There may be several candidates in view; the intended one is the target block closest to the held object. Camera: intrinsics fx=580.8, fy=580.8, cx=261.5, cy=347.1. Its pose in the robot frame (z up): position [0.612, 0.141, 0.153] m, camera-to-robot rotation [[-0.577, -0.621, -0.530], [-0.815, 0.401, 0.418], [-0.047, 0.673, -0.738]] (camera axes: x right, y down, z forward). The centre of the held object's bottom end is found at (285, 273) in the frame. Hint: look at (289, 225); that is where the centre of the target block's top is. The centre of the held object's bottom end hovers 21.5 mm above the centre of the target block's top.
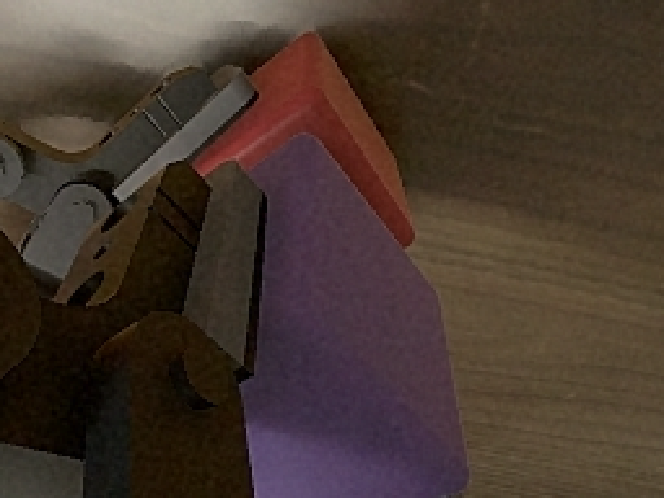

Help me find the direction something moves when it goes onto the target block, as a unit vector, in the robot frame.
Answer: [0.00, 0.00, -1.00]
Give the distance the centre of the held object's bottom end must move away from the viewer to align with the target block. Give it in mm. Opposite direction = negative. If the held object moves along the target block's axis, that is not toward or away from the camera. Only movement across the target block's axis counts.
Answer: 2.6
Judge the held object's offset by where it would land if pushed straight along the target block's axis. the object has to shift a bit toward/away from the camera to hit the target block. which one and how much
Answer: away, 2.6 mm
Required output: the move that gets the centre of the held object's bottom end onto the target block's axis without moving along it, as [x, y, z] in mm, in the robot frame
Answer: [-2.5, 1.0, 0.0]
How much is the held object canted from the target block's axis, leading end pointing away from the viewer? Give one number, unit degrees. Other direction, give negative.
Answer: -3
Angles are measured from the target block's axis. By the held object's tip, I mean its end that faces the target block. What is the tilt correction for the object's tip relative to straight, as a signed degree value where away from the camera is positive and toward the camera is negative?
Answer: +3°
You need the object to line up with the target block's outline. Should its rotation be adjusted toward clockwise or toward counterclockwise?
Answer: It should be adjusted toward clockwise.
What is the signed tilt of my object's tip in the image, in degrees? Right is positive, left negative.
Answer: 3°
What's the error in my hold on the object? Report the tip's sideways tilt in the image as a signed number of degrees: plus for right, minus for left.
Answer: 3°
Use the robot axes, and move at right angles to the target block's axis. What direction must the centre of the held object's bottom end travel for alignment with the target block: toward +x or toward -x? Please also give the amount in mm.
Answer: -x, 2.5 mm
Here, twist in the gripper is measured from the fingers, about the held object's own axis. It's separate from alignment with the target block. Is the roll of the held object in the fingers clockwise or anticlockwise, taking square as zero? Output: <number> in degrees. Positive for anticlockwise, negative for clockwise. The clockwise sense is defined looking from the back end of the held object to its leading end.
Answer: 1
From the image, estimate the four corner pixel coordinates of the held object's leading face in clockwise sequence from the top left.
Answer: (129, 253), (308, 121), (441, 294), (269, 376)
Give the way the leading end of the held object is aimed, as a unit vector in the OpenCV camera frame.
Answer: [0.09, -0.71, 0.69]
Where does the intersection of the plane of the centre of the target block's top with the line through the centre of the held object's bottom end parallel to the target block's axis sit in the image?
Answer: (287, 214)
